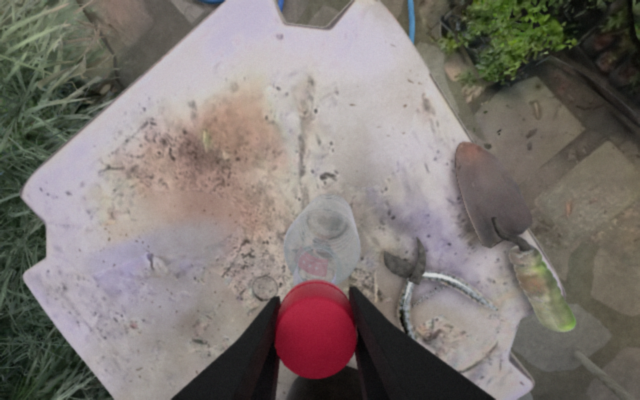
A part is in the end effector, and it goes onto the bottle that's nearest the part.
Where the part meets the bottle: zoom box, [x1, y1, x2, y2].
[240, 230, 370, 360]
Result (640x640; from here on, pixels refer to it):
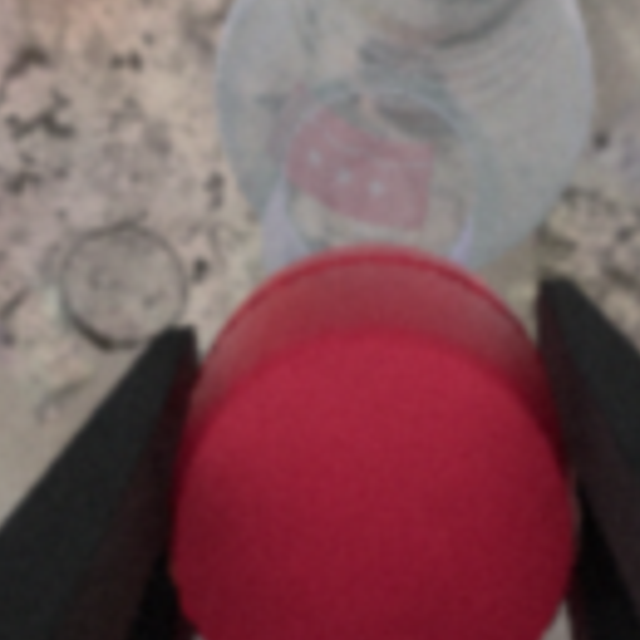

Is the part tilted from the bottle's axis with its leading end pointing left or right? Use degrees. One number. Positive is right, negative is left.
-5

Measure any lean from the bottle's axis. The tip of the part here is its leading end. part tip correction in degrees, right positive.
5

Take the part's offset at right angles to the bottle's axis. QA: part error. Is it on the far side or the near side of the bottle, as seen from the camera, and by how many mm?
Near side, 1.3 mm

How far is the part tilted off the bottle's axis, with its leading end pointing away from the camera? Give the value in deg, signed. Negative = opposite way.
7

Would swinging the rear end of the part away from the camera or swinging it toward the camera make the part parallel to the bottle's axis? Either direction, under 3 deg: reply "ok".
away
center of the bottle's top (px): (364, 246)
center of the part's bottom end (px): (373, 418)
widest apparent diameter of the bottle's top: 213 px
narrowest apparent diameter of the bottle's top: 198 px
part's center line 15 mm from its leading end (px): (373, 517)
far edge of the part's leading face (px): (340, 592)
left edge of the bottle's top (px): (260, 223)
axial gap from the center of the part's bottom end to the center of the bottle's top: 33.9 mm
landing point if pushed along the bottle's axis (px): (402, 244)
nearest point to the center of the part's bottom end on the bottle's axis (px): (323, 421)
